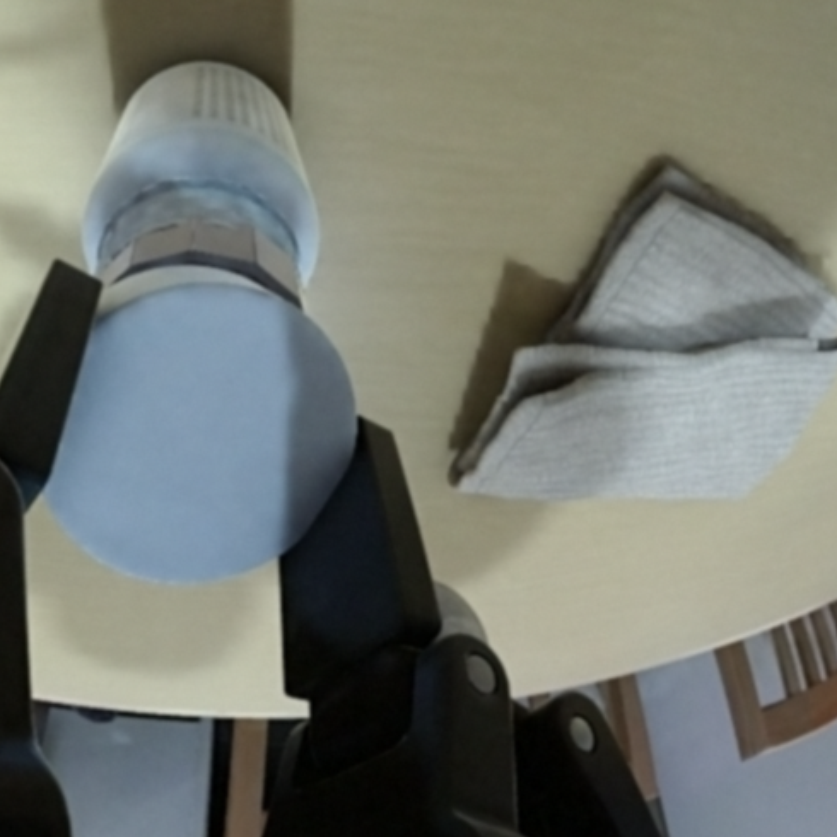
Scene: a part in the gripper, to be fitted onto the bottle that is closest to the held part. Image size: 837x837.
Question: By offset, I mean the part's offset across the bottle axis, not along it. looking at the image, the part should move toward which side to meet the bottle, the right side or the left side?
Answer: the right side
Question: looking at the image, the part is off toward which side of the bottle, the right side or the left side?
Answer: the left side
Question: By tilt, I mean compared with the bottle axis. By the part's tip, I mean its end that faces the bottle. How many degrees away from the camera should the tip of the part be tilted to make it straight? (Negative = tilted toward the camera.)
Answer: -25°
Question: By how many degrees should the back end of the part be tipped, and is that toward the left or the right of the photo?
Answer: 11°, toward the left.
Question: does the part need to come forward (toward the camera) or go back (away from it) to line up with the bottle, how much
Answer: forward, 2.4 mm
